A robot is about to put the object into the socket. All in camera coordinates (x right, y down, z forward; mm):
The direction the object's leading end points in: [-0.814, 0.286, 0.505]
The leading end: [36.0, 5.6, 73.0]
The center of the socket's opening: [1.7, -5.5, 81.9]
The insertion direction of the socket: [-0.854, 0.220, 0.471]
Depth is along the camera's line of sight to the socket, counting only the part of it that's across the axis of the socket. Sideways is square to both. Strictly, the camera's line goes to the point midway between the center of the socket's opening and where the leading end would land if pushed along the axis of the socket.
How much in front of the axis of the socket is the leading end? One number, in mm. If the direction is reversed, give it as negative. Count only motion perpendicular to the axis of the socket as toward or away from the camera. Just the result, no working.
-8
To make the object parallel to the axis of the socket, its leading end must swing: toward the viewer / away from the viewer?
toward
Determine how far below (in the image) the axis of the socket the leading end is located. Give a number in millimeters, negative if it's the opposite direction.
19
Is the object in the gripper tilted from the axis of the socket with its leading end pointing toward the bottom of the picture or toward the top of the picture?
down
